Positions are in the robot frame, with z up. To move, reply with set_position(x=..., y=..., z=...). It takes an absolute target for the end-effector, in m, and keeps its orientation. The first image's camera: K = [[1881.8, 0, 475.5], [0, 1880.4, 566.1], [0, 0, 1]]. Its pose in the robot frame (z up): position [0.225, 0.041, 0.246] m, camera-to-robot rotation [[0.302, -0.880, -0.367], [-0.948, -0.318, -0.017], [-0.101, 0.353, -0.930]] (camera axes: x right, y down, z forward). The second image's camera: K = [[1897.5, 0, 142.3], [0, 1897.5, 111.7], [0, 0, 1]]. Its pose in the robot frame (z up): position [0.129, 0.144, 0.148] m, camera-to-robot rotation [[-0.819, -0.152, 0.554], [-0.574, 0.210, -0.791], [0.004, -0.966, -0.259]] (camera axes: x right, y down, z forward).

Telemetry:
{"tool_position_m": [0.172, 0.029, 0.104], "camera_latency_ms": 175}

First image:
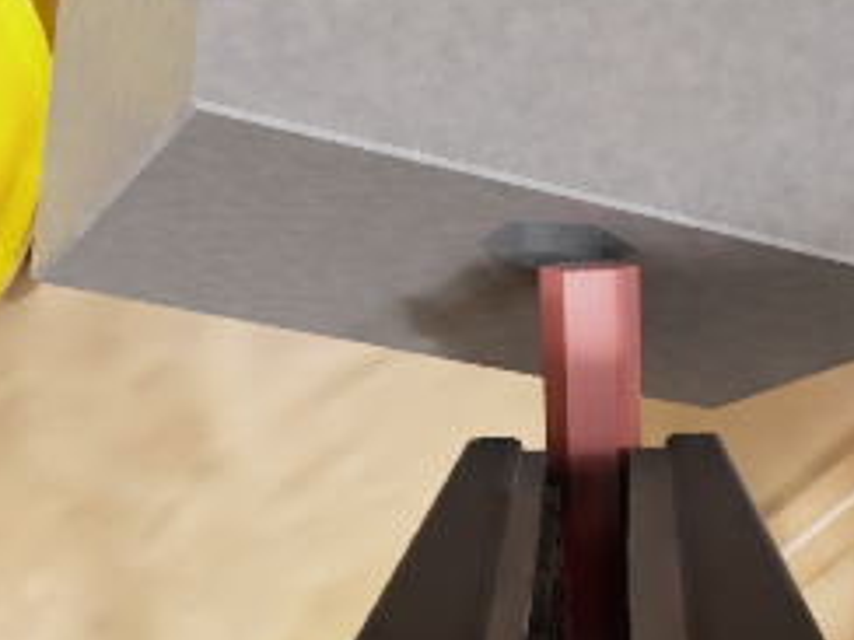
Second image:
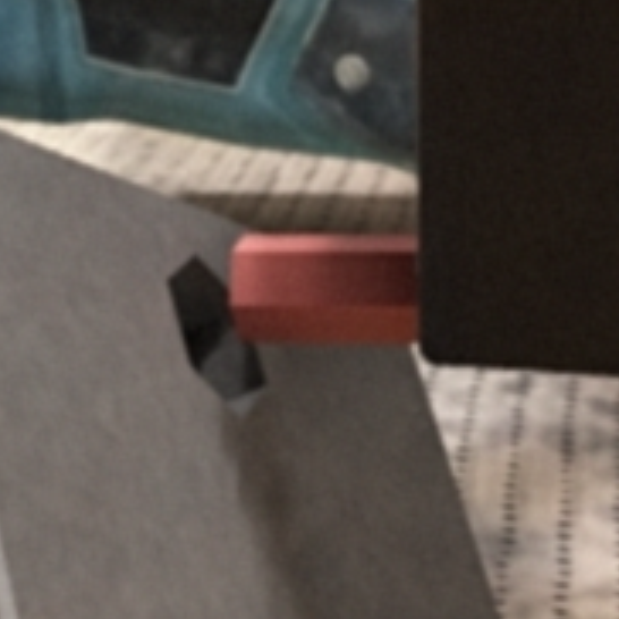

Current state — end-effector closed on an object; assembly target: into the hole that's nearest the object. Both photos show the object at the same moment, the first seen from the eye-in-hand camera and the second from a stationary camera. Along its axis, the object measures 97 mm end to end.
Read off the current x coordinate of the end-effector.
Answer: 0.172 m
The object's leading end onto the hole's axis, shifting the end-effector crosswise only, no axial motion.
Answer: set_position(x=0.170, y=0.031, z=0.102)
